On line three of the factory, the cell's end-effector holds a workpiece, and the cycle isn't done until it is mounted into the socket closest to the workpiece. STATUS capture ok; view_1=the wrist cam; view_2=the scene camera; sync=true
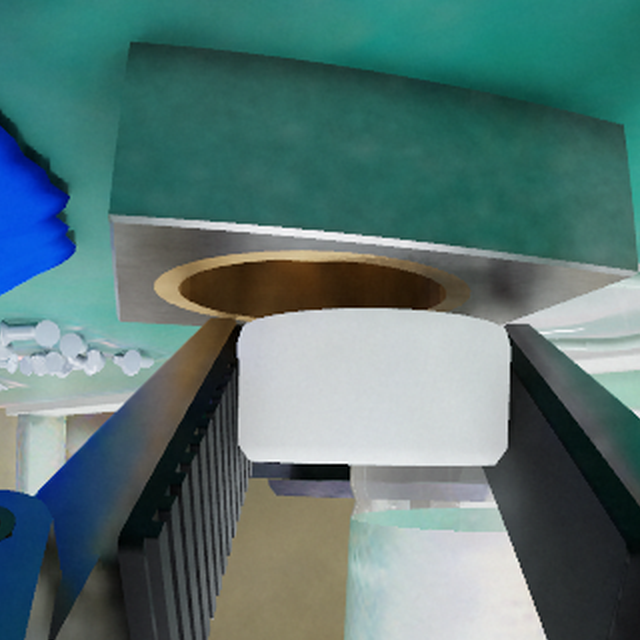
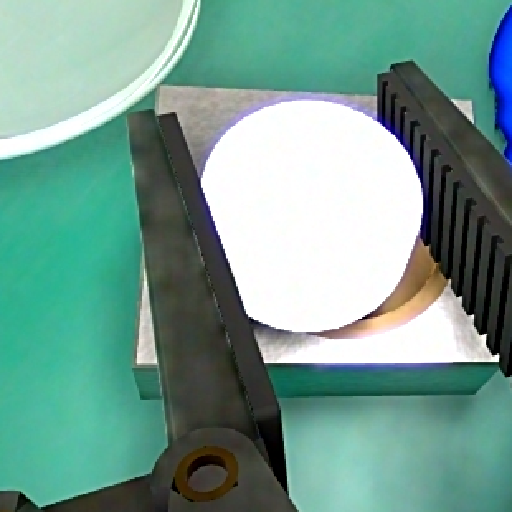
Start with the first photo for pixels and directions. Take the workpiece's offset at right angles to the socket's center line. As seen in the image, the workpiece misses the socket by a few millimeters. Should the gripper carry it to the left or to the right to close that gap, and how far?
To the left, 8 mm

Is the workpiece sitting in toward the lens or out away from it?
in

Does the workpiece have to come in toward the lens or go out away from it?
out
